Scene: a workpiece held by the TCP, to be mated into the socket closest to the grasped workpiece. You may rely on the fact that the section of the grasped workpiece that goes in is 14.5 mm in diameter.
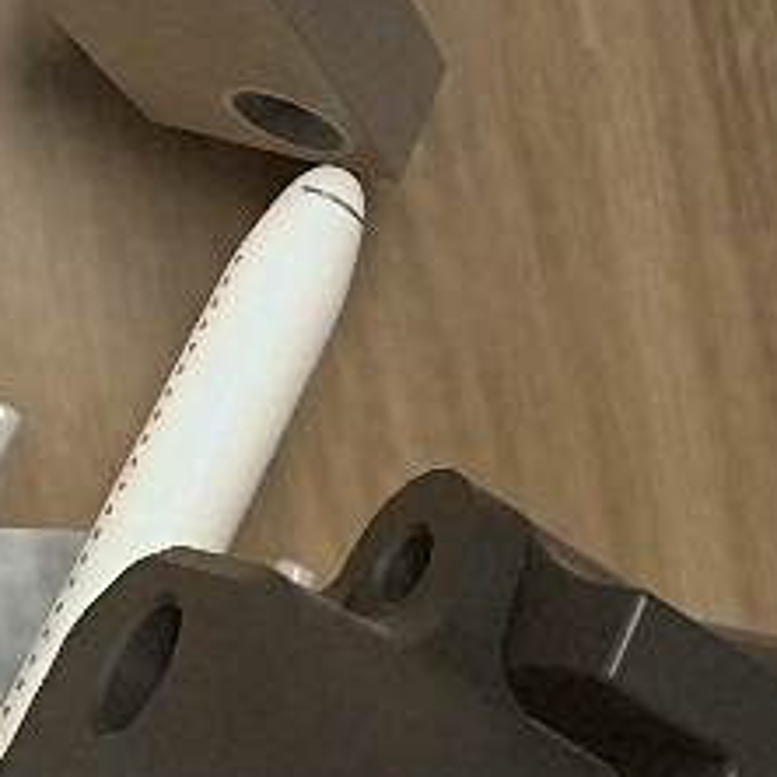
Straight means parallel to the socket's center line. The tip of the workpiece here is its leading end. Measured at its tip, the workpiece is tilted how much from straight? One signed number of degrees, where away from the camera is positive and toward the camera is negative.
+4.5°
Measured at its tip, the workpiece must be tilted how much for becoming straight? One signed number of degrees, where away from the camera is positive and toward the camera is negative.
-4.5°
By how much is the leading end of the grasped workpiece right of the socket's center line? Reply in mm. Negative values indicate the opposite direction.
9
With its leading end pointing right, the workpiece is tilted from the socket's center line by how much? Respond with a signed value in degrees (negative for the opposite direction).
3.2
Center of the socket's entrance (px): (287, 122)
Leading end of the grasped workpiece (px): (343, 169)
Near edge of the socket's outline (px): (293, 103)
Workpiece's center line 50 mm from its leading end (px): (174, 516)
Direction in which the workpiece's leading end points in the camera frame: [0.43, -0.85, 0.29]
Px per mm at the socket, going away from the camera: 2.4
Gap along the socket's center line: 4 mm
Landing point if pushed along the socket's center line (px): (353, 145)
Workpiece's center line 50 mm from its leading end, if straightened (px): (193, 528)
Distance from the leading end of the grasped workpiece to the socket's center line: 9 mm
